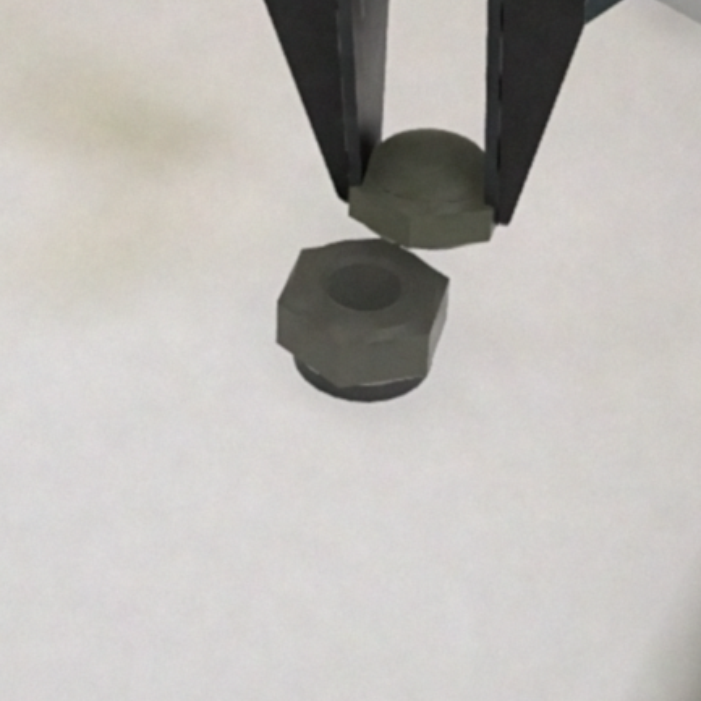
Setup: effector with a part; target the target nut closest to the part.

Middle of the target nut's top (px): [365, 282]
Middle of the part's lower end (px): [426, 216]
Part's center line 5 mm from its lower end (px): [430, 168]
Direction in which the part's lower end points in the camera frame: [-0.01, 0.89, 0.45]
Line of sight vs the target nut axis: 51.1 degrees
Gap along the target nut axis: 3.0 mm
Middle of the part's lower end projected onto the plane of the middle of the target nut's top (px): [424, 242]
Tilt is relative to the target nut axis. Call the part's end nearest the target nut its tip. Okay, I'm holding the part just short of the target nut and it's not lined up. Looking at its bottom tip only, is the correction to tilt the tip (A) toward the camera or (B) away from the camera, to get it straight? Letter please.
B
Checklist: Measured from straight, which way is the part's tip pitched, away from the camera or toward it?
The tip is pitched 7.1° toward the camera.
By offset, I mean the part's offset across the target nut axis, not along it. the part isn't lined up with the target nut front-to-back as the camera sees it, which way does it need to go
forward, toward the camera
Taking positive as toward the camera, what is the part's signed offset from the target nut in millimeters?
-6.5 mm
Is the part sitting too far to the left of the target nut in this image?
No
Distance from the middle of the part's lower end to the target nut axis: 8.3 mm
